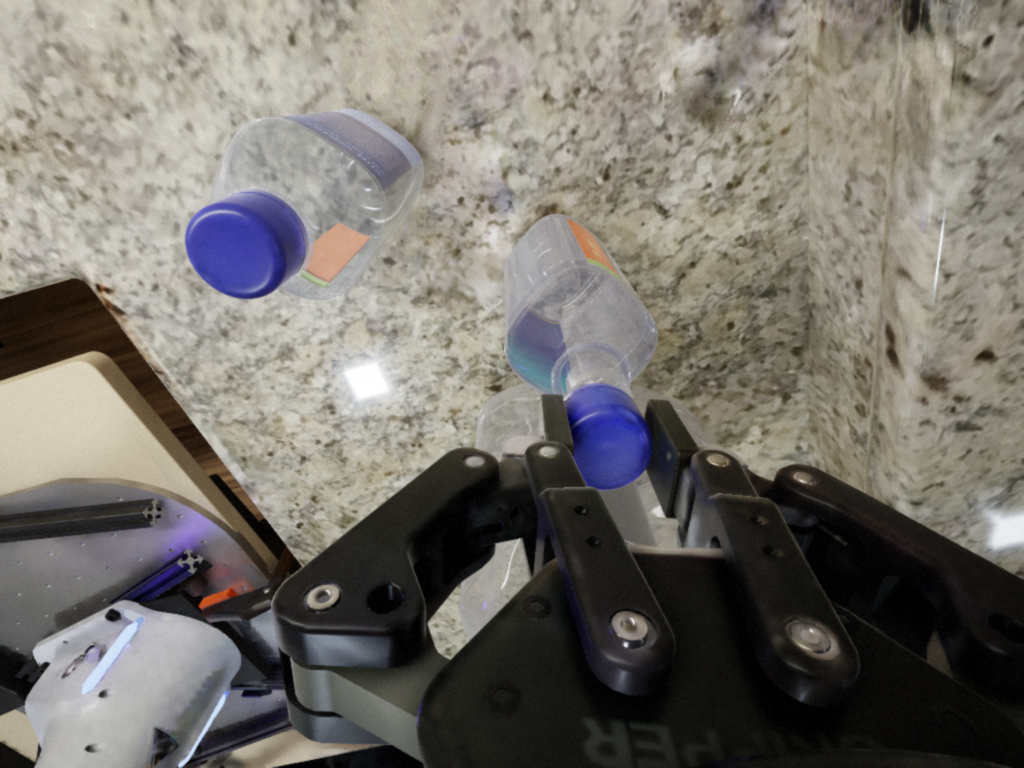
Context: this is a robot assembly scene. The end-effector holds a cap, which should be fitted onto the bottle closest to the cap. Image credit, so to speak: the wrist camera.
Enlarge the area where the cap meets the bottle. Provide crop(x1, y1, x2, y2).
crop(490, 320, 670, 500)
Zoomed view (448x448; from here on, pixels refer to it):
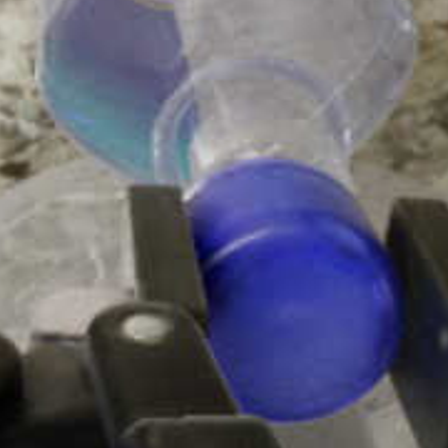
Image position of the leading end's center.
(264, 258)
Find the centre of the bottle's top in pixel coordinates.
(271, 207)
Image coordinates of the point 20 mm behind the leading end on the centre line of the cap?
(287, 317)
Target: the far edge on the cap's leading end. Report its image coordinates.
(293, 350)
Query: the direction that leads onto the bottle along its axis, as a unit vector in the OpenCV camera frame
[-0.02, -0.50, 0.86]
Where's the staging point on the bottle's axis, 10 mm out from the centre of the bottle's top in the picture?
(283, 244)
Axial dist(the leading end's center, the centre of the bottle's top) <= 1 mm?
no
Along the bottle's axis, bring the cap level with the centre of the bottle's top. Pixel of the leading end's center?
(251, 213)
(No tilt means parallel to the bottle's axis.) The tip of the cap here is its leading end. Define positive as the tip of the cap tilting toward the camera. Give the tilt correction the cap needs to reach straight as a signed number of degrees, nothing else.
12
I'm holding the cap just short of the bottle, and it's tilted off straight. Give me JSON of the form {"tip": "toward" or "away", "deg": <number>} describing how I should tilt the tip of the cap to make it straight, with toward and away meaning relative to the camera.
{"tip": "toward", "deg": 12}
